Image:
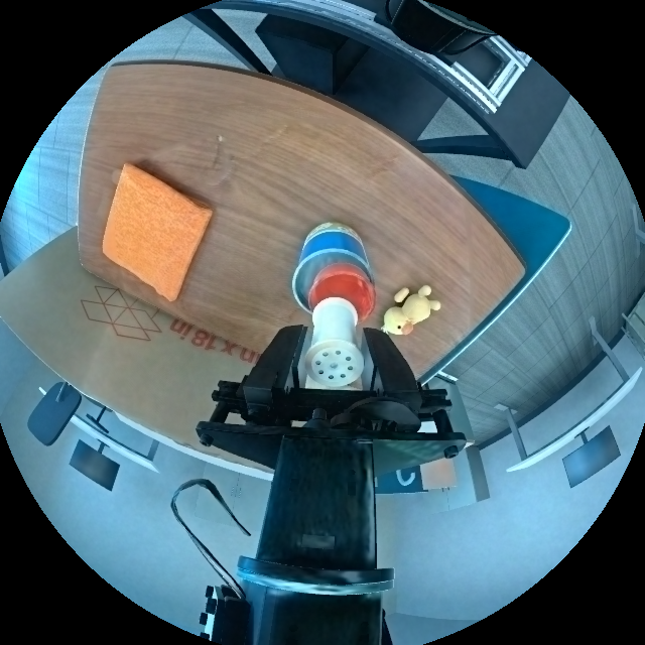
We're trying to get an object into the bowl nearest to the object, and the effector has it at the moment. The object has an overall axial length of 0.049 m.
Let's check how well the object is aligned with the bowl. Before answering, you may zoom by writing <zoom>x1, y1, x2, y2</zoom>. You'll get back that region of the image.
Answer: <zoom>260, 240, 450, 430</zoom>
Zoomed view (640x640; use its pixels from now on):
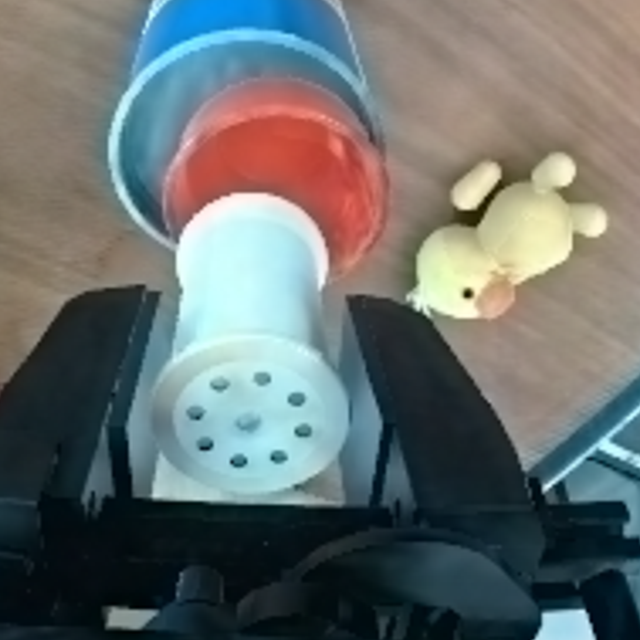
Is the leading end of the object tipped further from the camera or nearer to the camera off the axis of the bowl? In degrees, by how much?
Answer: further, 11 deg
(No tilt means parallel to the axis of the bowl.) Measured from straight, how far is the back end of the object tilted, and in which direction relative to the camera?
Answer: 11°, toward the camera
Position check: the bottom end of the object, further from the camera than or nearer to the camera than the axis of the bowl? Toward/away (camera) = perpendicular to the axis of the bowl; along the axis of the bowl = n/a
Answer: further
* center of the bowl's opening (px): (277, 209)
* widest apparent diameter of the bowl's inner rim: 207 px
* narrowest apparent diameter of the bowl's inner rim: 170 px
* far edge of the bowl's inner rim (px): (278, 288)
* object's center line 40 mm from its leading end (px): (250, 384)
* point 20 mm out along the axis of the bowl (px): (280, 271)
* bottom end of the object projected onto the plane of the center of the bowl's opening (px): (252, 226)
